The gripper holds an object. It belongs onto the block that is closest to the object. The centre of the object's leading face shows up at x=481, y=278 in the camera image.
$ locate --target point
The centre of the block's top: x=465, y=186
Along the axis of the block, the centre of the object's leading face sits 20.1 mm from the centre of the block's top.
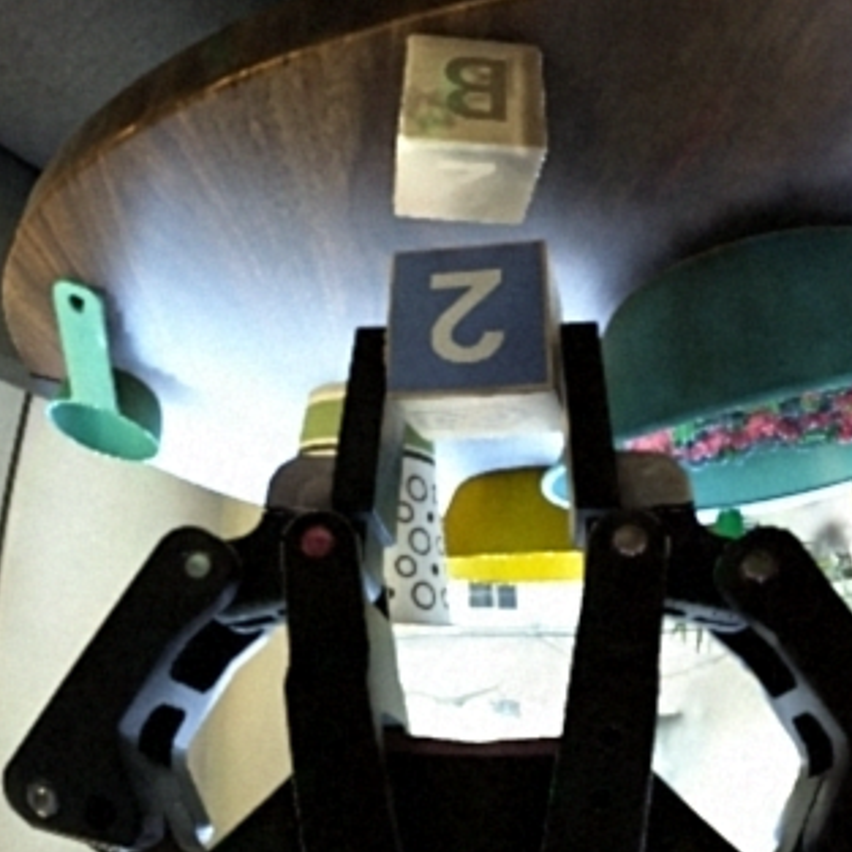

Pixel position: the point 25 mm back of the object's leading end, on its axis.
x=482, y=396
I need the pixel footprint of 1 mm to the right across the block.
4.8
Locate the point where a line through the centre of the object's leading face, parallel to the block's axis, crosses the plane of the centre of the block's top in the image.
x=481, y=195
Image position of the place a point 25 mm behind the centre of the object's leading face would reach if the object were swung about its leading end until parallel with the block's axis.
x=482, y=396
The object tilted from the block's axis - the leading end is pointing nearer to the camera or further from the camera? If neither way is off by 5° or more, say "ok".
ok
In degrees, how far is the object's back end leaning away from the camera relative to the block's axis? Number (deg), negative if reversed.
1
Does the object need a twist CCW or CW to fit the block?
It needs an 18° twist CW.
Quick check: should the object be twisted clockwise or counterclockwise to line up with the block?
clockwise
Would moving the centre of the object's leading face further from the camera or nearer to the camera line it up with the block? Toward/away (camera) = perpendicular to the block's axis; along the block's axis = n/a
Nearer
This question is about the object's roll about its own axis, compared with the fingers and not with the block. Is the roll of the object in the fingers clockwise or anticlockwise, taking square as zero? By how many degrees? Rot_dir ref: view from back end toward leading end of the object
Anticlockwise, 6°
